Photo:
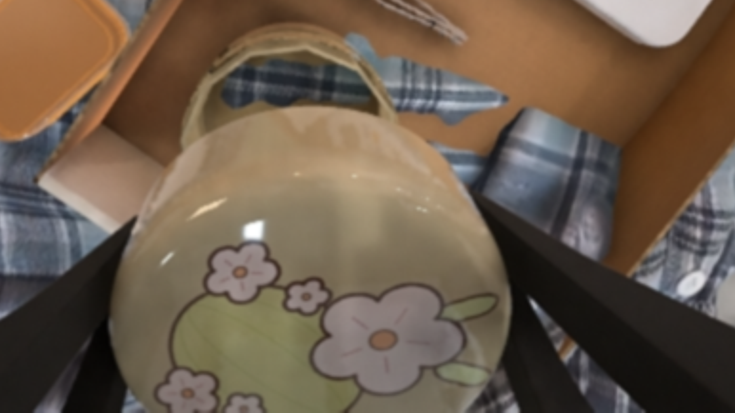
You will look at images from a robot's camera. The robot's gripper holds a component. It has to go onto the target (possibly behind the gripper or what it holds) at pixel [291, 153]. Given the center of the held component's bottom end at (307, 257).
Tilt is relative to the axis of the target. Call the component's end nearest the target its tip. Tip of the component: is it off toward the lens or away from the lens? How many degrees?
Toward the lens, 12°
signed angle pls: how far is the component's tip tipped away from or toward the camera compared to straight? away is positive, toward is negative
-12°
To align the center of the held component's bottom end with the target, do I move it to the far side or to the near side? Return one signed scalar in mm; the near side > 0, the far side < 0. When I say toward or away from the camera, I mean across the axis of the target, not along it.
5.5
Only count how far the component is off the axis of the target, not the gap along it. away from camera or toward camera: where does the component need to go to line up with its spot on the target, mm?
toward camera, 5.5 mm
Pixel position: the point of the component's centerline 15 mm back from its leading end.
(312, 325)
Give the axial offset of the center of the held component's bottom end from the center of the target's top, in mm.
41.0
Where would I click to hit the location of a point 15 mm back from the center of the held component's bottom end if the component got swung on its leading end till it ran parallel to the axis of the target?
(311, 311)
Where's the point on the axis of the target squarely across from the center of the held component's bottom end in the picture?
(292, 234)
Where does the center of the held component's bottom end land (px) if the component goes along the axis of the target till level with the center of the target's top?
(301, 169)
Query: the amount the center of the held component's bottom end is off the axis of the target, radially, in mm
6.3
